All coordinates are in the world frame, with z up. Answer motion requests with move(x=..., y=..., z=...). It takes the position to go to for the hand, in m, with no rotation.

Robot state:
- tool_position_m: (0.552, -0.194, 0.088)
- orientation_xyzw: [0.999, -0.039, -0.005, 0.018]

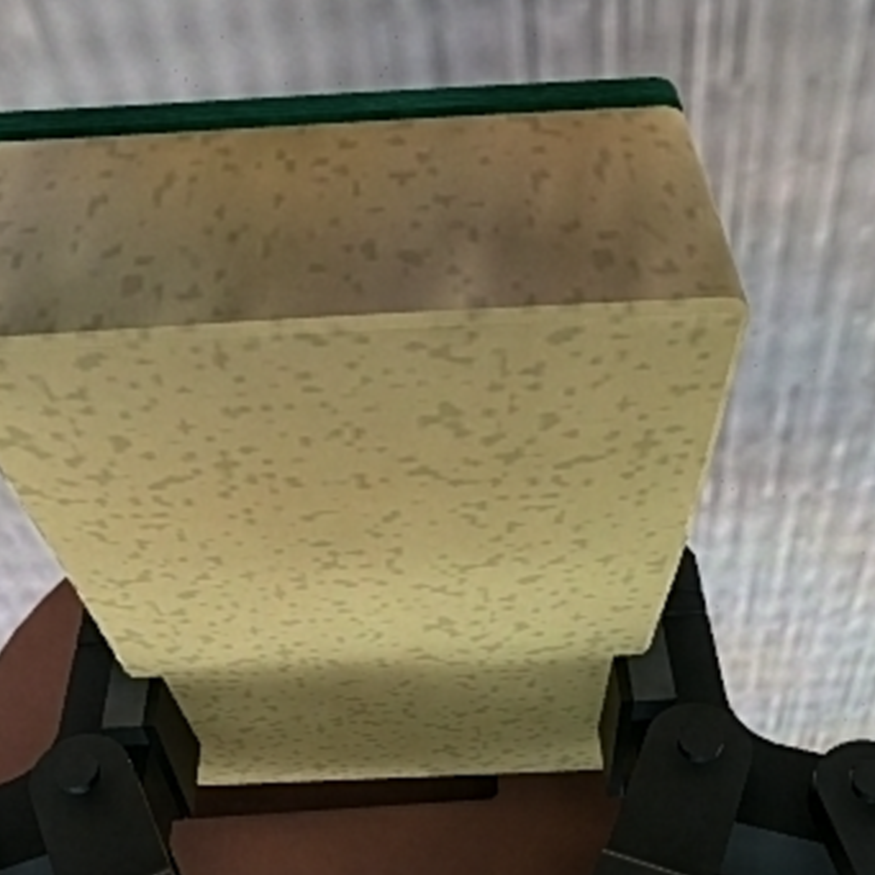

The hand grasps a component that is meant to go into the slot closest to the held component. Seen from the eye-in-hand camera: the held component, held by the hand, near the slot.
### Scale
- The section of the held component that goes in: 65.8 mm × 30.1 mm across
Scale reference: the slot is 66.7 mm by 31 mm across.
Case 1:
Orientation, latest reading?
[0.999, -0.039, -0.005, 0.018]
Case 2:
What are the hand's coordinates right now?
(0.552, -0.194, 0.088)
